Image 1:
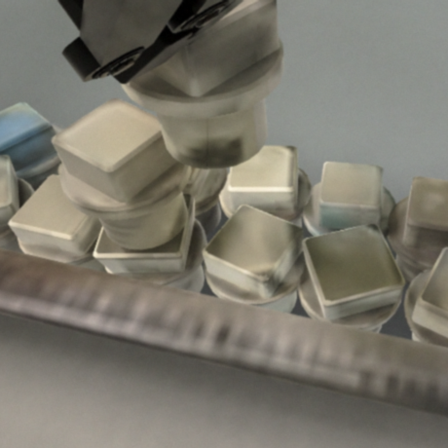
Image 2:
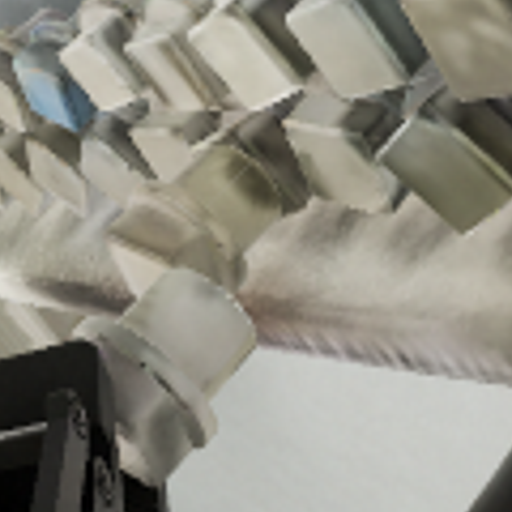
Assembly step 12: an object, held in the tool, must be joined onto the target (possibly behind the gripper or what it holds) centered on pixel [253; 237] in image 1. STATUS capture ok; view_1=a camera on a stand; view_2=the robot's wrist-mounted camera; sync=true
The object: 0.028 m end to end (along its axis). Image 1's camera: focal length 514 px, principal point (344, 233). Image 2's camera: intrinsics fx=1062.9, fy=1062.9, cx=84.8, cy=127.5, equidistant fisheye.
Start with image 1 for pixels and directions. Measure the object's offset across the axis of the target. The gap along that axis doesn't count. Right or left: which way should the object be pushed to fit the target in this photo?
It should be pushed to the right.
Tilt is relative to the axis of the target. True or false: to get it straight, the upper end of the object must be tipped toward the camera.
False
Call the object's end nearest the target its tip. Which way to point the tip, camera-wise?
Toward the camera.
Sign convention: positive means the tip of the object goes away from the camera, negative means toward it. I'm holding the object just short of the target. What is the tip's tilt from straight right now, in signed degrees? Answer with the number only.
1.8
